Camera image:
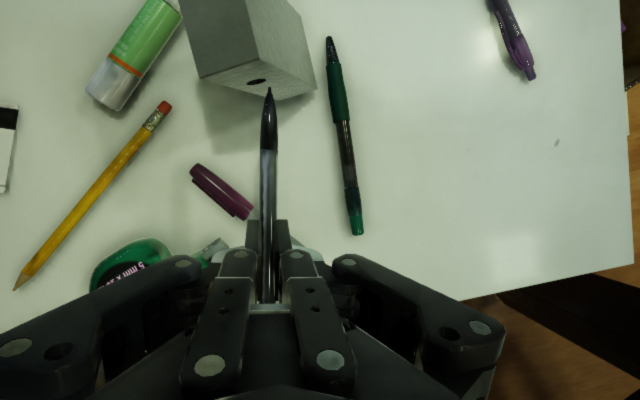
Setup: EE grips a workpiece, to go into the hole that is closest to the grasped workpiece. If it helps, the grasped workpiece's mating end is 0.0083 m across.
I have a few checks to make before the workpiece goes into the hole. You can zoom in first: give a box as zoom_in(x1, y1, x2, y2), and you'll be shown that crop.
zoom_in(210, 50, 320, 160)
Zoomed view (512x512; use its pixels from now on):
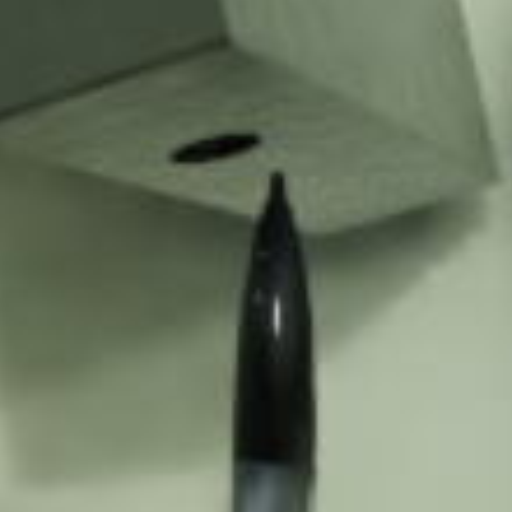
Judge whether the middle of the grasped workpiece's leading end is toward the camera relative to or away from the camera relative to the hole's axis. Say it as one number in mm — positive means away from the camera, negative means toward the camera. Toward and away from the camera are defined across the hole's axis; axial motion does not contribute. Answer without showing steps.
-9.0
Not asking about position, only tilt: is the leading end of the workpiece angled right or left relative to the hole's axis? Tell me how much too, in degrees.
15 degrees right
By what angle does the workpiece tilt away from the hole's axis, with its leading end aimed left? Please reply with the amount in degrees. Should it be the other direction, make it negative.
-15
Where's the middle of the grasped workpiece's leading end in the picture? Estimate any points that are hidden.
(277, 173)
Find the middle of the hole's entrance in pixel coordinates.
(215, 148)
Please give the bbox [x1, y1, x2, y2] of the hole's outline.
[169, 133, 262, 163]
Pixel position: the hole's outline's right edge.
(262, 138)
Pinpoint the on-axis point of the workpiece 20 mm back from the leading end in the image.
(275, 378)
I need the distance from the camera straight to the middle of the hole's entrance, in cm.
18.5 cm
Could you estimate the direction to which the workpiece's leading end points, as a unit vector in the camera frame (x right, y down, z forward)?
[0.03, -0.99, -0.10]
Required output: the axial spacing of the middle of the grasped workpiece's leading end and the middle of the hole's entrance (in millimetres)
5.7
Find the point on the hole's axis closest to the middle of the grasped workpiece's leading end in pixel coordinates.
(229, 203)
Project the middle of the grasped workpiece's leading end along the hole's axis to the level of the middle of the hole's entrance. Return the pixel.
(263, 115)
